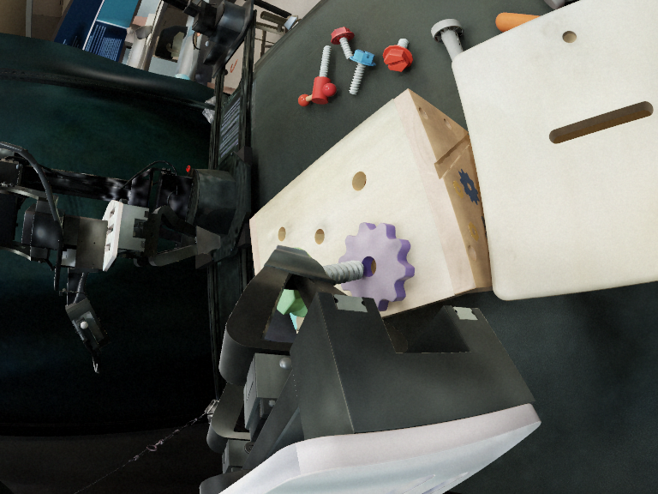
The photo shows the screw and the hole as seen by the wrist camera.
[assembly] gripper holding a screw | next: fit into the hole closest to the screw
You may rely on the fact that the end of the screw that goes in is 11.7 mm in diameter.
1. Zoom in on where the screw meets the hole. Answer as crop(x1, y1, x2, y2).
crop(310, 200, 410, 300)
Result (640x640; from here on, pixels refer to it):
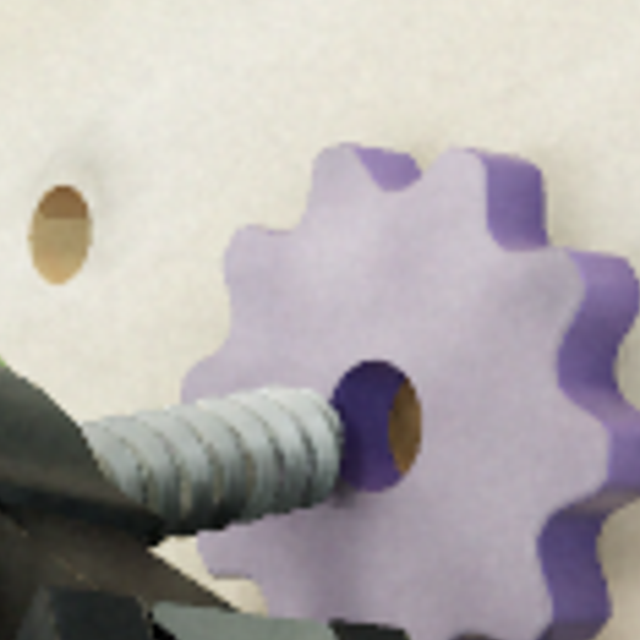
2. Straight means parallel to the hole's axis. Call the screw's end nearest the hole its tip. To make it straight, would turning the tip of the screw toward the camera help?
Yes
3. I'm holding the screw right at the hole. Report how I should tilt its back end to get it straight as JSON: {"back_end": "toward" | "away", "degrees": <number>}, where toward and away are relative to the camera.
{"back_end": "away", "degrees": 3}
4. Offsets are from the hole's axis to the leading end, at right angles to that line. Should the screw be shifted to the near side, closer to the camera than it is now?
Yes
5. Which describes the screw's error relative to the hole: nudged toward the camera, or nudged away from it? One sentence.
It's nudged away from the camera.
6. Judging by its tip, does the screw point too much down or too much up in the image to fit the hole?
up
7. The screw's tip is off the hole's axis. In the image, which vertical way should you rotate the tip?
Down
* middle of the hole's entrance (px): (372, 426)
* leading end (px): (305, 445)
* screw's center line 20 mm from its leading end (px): (152, 478)
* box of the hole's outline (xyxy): [325, 360, 421, 492]
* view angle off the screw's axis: 42°
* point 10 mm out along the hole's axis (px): (294, 423)
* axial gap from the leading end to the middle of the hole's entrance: 0.0013 m
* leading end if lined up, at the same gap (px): (362, 425)
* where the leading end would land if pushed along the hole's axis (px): (315, 445)
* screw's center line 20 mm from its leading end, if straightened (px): (142, 441)
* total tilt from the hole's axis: 10°
